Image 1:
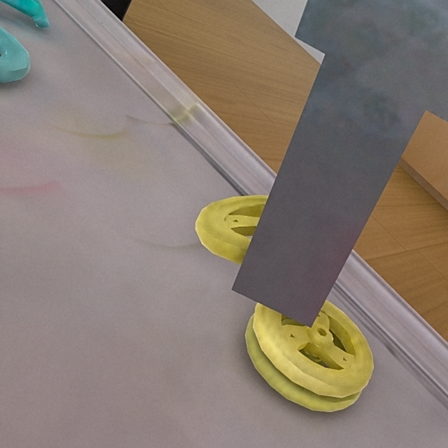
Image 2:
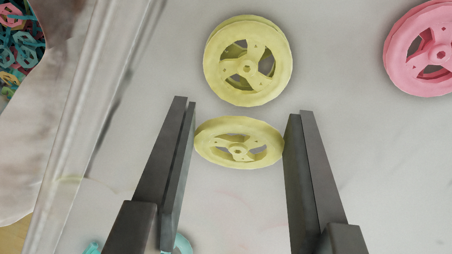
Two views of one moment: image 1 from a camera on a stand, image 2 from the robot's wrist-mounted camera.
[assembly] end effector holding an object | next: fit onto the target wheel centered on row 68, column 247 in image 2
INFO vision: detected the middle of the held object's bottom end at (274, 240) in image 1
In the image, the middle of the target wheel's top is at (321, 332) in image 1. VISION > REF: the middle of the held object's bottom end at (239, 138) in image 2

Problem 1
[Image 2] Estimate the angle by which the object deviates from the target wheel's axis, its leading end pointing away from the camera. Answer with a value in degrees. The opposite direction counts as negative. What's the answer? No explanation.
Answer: -27
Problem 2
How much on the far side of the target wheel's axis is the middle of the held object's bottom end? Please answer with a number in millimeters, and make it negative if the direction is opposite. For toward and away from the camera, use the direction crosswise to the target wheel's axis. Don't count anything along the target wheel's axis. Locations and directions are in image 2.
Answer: +20.1
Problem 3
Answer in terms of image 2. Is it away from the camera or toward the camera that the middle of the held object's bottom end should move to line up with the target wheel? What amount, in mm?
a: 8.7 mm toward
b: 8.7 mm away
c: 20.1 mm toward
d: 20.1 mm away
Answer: c
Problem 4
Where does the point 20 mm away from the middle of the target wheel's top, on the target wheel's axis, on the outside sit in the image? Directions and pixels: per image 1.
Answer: (374, 269)
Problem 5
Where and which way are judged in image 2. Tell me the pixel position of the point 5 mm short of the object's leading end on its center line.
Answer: (237, 151)
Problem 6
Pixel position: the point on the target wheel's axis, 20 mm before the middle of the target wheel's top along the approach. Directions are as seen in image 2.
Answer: (243, 93)
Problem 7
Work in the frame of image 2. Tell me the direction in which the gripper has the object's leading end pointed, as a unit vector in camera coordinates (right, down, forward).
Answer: [0.12, -0.84, 0.53]
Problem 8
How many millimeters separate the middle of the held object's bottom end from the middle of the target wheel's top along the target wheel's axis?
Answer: 12.4 mm
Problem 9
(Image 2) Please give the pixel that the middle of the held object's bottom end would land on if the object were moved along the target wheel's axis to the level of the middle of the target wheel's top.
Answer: (241, 120)
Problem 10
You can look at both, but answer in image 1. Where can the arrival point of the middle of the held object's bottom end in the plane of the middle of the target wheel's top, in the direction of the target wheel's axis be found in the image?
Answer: (244, 282)
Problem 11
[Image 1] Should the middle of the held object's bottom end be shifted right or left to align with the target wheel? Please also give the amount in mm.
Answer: Right, 20.0 mm
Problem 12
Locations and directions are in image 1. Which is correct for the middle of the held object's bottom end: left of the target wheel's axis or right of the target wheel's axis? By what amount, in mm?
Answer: Left, 20.0 mm
